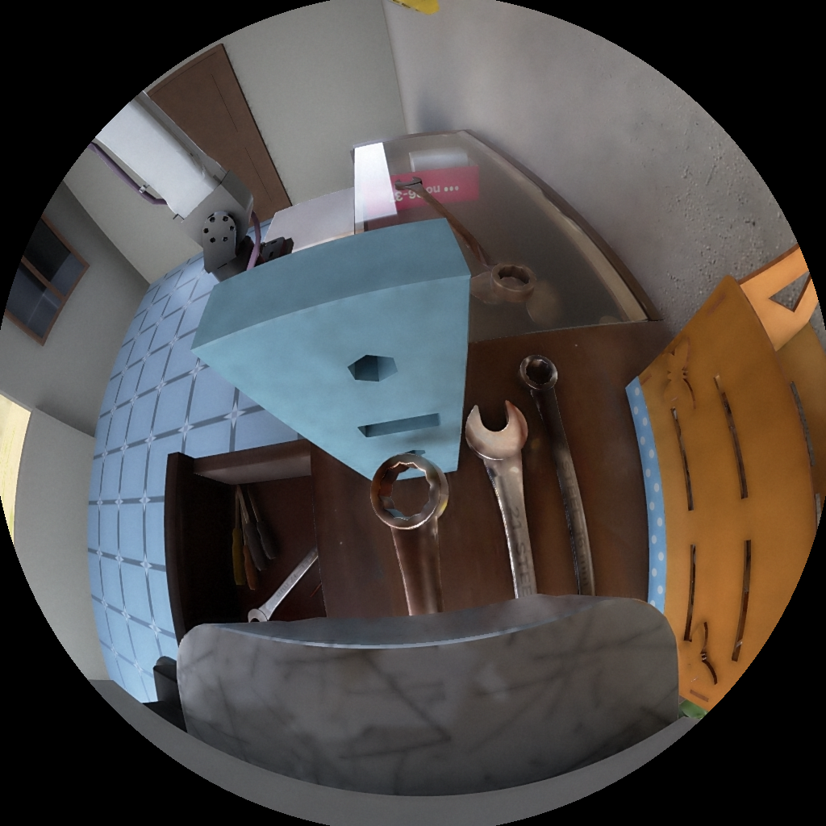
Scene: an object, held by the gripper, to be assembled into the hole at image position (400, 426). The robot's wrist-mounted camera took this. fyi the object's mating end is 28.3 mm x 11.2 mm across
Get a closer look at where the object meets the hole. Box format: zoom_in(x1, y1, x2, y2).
zoom_in(340, 390, 600, 650)
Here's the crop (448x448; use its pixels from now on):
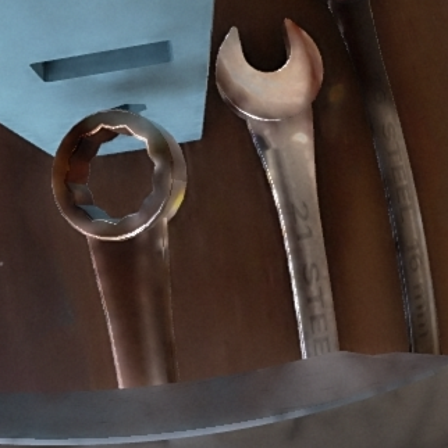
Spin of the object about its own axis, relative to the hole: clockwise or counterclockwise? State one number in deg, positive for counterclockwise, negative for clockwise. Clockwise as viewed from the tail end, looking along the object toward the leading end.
16
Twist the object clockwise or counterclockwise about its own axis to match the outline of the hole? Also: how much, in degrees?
clockwise, 16°
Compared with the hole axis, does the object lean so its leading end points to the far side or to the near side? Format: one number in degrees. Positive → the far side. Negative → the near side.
0
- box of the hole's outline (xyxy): [27, 39, 174, 82]
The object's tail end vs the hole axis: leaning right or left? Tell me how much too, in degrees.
0°
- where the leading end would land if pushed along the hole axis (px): (106, 84)
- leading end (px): (110, 114)
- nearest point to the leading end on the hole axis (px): (108, 96)
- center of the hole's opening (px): (104, 62)
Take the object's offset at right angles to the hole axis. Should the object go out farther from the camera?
No
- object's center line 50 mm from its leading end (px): (139, 326)
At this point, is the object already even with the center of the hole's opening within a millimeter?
no
